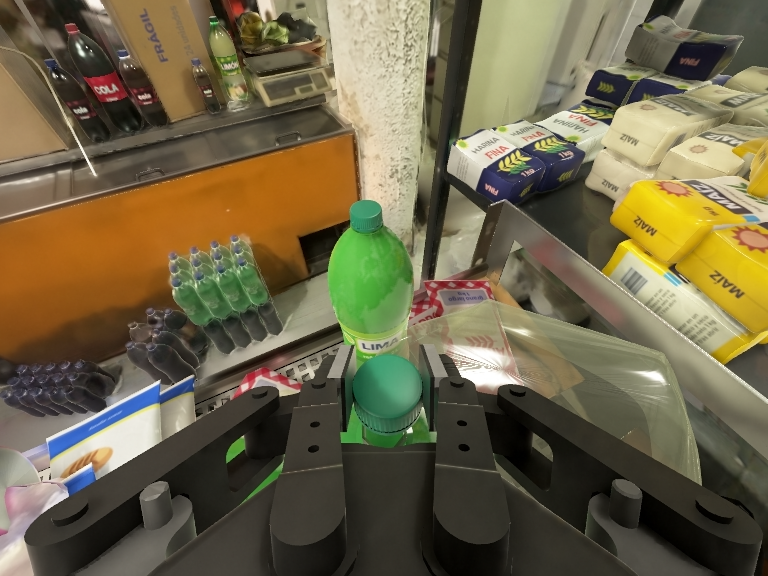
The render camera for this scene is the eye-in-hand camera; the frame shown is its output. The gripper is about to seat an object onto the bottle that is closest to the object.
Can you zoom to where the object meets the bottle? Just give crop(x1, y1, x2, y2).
crop(320, 350, 460, 490)
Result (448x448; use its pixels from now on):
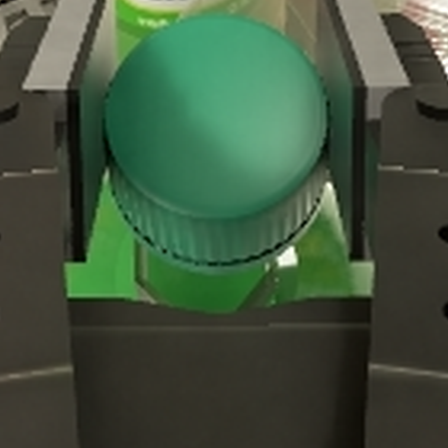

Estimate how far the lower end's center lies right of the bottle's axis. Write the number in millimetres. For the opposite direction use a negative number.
2.7

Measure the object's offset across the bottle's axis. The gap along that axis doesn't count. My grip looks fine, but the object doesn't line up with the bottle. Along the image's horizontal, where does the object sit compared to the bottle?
To the right of it.

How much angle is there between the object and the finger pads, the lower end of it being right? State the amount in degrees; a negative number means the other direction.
1

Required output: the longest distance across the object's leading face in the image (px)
218 px

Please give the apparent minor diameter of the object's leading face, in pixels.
208 px

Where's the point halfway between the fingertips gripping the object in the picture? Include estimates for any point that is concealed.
(216, 61)

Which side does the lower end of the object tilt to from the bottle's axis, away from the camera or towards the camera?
towards

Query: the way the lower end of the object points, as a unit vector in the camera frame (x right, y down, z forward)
[0.02, 0.71, 0.71]

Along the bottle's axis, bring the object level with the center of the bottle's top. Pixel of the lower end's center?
(220, 242)

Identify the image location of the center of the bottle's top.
(204, 244)

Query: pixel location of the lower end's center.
(217, 162)

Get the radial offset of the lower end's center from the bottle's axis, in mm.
2.7 mm
